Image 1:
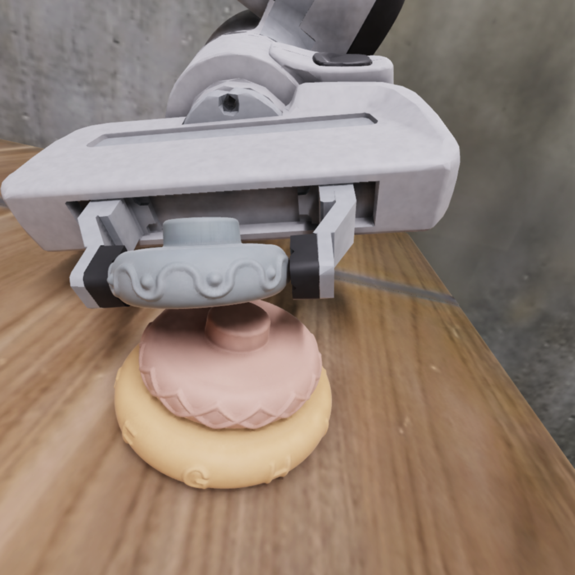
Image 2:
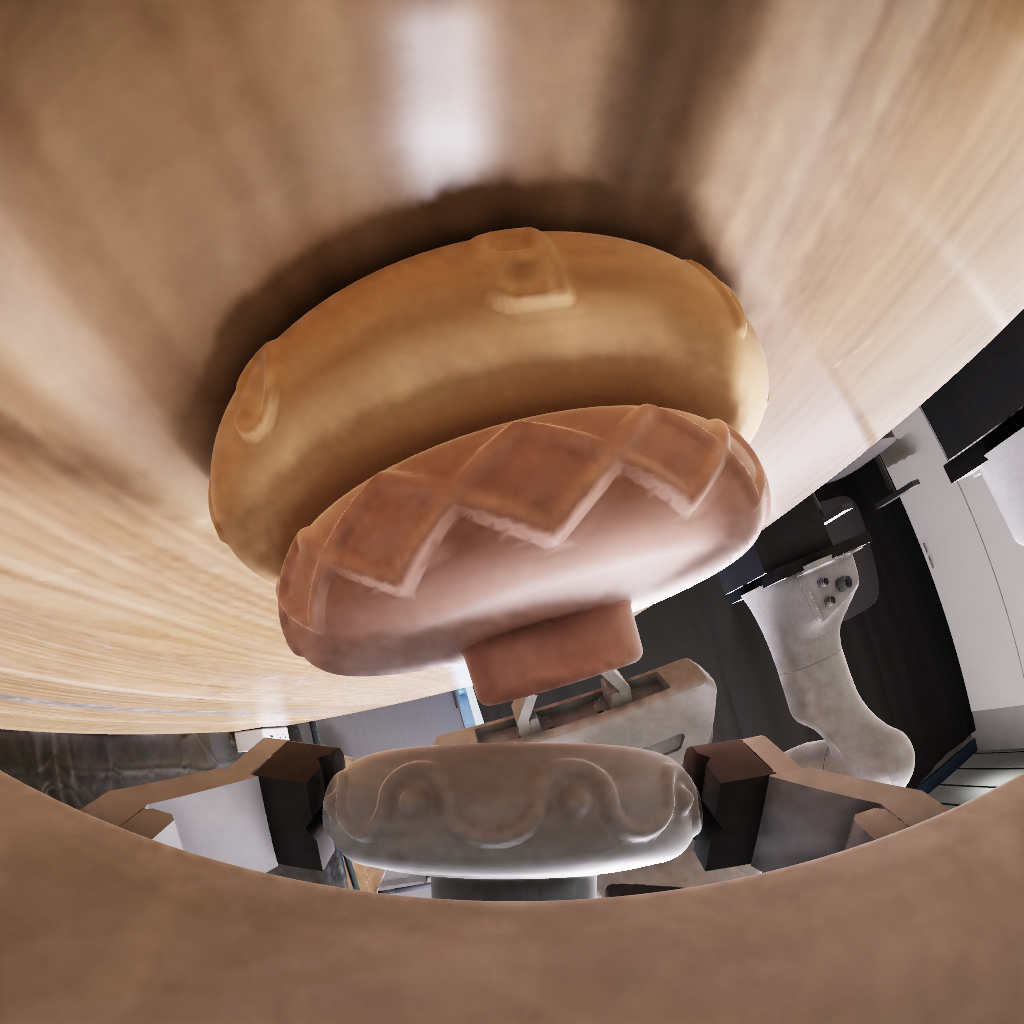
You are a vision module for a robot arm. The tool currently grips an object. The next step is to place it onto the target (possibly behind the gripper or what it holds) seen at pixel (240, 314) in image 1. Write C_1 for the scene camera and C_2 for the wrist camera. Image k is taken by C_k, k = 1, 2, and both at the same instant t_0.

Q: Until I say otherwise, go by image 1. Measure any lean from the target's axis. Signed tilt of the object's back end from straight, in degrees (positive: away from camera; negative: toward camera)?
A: +22°
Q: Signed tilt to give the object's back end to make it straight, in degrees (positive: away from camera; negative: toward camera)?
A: -22°
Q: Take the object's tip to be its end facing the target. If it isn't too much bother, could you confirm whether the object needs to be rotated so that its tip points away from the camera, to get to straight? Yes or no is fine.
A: Yes
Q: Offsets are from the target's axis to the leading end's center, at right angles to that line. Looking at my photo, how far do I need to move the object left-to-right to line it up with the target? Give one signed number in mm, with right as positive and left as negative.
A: +13.3 mm
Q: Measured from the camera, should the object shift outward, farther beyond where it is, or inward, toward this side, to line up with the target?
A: Outward
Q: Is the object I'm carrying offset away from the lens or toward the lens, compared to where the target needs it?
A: It's offset toward the lens.
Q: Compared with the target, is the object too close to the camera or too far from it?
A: Too close
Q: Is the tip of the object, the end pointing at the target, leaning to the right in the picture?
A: Yes
